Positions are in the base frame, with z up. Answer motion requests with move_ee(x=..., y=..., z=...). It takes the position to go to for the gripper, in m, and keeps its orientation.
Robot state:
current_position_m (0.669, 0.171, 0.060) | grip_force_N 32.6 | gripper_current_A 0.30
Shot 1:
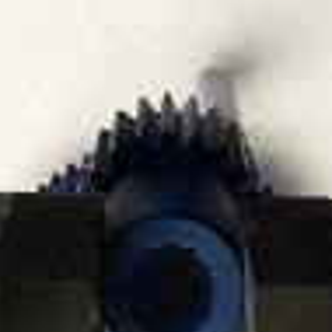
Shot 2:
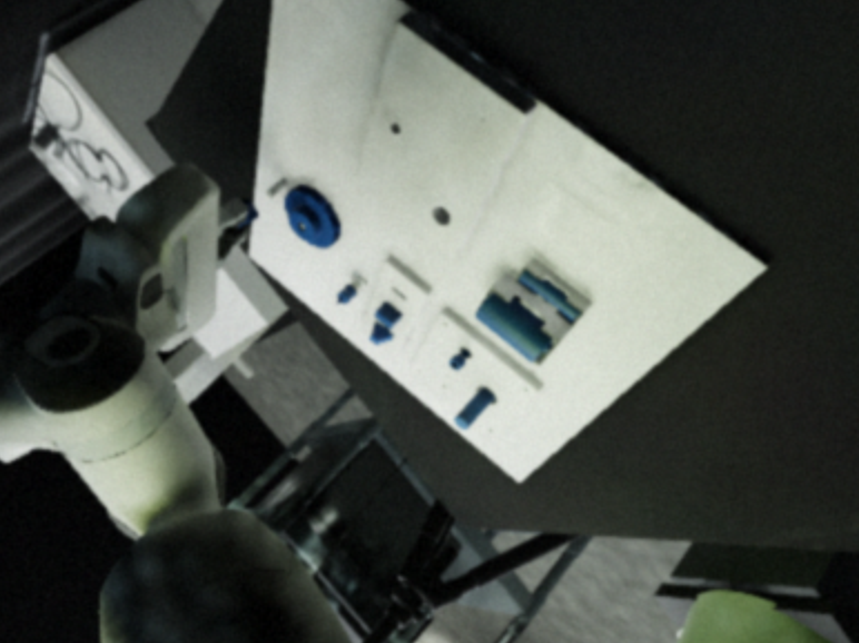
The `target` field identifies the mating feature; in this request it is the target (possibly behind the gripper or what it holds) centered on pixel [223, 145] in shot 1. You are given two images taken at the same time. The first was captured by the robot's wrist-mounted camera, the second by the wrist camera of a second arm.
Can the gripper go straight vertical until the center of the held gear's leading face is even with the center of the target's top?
move_ee(x=0.669, y=0.171, z=0.040)

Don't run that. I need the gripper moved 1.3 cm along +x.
move_ee(x=0.682, y=0.171, z=0.060)
